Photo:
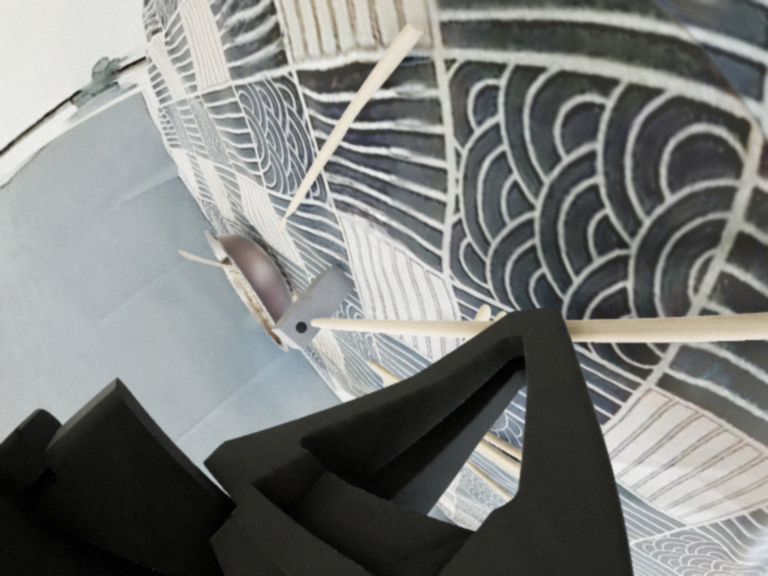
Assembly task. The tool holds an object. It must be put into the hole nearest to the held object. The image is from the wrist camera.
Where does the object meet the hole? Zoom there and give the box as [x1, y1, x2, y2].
[260, 280, 360, 380]
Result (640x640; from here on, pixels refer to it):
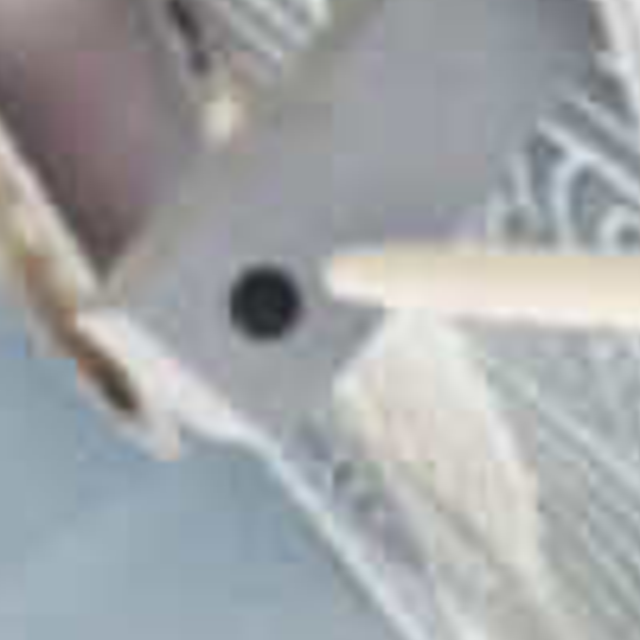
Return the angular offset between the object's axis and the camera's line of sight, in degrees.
26°
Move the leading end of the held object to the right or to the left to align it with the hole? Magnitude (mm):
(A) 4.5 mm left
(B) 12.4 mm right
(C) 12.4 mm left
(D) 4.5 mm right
A
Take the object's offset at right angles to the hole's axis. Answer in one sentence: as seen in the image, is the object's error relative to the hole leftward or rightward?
Its error is rightward.
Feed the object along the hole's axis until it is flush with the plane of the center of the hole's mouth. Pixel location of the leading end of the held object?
[315, 277]
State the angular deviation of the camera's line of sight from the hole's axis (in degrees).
11°
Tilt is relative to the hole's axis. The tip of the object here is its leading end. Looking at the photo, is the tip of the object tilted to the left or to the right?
To the left.
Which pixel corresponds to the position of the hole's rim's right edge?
[301, 305]
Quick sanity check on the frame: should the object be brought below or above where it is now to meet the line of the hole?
Below
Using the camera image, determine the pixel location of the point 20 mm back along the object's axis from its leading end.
[455, 279]
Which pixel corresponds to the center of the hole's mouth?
[265, 304]
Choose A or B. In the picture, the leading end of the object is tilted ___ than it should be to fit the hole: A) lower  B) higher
B
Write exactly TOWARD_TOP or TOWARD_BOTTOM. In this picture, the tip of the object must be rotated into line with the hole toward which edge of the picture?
TOWARD_BOTTOM
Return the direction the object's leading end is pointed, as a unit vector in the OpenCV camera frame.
[-0.61, 0.06, 0.79]
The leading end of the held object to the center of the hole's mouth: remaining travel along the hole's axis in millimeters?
Unclear from nearly end-on: about 0 to 17 mm. A look from the side would help.
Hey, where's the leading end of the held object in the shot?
[341, 272]
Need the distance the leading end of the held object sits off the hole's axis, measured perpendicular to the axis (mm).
5.2 mm
